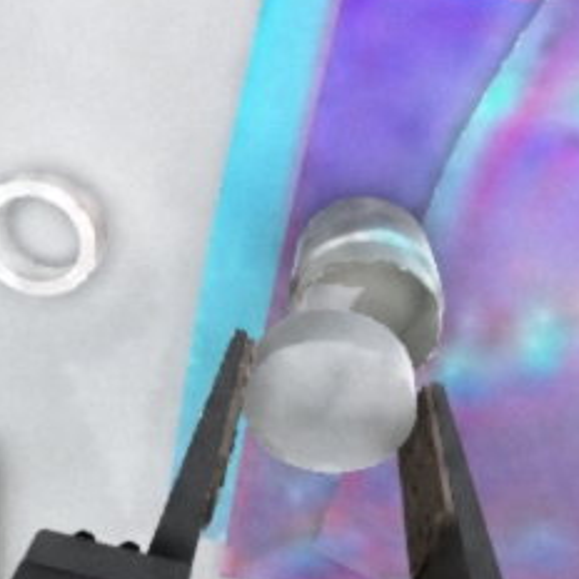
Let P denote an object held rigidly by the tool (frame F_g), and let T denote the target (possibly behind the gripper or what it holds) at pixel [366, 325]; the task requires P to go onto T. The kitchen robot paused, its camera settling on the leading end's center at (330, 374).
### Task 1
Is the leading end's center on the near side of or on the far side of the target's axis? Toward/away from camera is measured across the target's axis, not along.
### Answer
far side
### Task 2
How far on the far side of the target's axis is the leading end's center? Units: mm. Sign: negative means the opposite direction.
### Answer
13.4
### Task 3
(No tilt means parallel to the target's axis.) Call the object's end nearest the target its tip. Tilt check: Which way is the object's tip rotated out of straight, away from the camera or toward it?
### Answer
The tip is rotated 8.2° toward the camera.
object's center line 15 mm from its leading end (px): (327, 411)
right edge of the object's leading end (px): (412, 376)
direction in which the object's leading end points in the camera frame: [0.07, -0.44, 0.90]
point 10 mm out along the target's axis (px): (367, 342)
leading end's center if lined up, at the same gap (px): (367, 335)
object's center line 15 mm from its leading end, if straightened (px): (328, 404)
